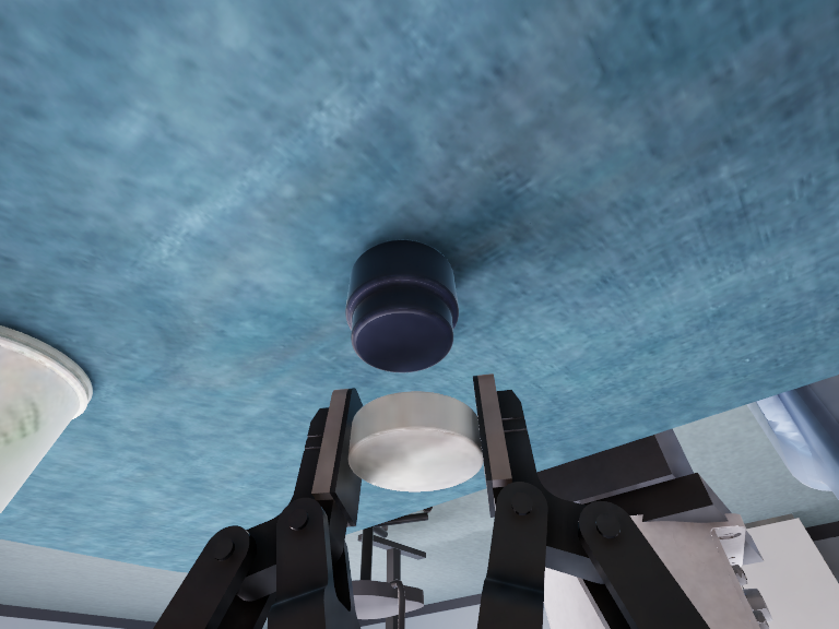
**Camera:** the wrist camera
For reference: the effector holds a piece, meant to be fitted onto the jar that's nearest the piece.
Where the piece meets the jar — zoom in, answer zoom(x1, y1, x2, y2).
zoom(270, 270, 510, 510)
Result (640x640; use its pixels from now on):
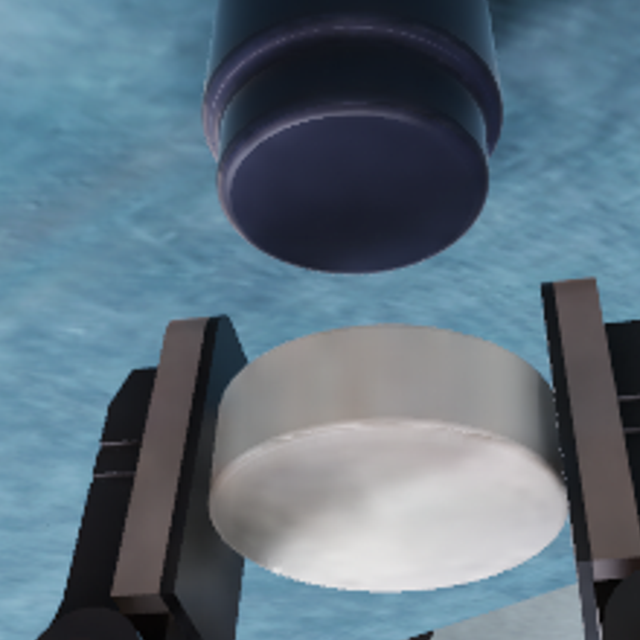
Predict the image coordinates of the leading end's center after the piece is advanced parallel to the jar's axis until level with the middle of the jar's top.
(384, 258)
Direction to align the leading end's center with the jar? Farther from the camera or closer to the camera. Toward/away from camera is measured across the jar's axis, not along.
Closer
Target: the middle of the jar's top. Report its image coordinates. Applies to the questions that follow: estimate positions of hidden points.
(353, 199)
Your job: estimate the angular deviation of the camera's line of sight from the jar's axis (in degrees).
50°
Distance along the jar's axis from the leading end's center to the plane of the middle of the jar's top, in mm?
24 mm
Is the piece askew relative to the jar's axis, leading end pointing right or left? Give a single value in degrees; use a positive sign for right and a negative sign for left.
1
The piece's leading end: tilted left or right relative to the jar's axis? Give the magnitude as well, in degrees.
Right, 1°
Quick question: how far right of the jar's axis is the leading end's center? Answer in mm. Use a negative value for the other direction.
4
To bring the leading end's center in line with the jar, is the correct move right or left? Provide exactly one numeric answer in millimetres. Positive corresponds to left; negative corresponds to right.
4
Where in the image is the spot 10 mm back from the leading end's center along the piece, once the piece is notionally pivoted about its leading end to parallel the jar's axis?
(391, 498)
